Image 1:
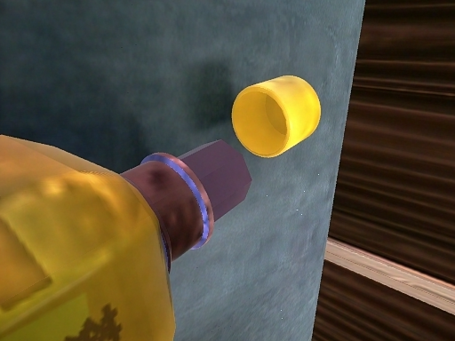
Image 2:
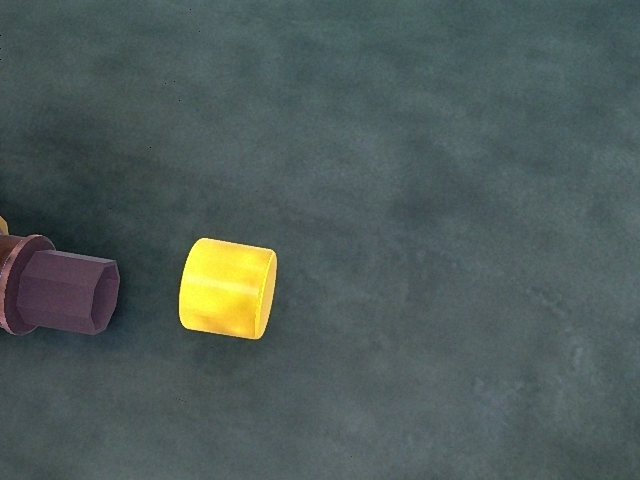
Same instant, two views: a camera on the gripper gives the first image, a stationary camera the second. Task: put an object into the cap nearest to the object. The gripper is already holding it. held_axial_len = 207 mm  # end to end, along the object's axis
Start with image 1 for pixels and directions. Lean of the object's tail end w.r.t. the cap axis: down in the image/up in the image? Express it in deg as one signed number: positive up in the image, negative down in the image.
-1.2

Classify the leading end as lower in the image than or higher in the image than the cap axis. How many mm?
10 mm lower

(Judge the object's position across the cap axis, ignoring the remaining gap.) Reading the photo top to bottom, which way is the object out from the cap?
Toward the bottom
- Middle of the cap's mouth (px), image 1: [258, 123]
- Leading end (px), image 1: [224, 171]
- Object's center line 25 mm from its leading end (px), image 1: [171, 202]
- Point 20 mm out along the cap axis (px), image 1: [224, 138]
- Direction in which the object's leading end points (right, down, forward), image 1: [0.64, -0.38, 0.67]
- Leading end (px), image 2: [105, 297]
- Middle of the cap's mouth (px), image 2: [192, 282]
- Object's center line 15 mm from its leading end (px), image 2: [59, 289]
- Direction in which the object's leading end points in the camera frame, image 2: [0.99, 0.16, -0.02]
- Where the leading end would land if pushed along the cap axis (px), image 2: [182, 310]
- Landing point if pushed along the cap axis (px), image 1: [265, 148]

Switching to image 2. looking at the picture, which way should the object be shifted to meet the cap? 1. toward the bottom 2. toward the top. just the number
2

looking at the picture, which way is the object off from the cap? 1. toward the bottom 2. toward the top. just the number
1
